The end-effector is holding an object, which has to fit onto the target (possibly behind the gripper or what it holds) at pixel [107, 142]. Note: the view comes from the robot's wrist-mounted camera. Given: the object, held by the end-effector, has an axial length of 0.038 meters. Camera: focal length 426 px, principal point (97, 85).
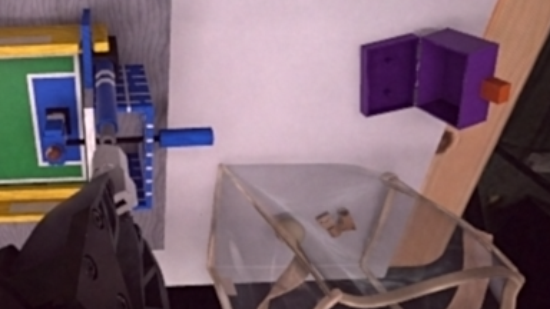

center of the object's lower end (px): (108, 159)
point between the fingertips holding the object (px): (110, 182)
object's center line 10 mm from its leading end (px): (109, 170)
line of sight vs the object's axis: 31°
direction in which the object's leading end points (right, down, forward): [0.00, -0.36, 0.93]
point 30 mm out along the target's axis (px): (109, 180)
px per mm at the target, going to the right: 1.9
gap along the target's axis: 17.3 mm
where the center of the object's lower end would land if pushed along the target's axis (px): (107, 139)
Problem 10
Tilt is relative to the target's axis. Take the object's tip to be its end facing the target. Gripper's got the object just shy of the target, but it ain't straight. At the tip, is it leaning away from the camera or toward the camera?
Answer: Away
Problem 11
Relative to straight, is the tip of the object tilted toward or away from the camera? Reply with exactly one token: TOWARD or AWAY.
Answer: AWAY
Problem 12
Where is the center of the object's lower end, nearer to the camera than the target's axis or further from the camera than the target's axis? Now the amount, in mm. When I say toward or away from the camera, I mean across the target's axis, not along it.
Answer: 2.2 mm nearer
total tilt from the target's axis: 7°
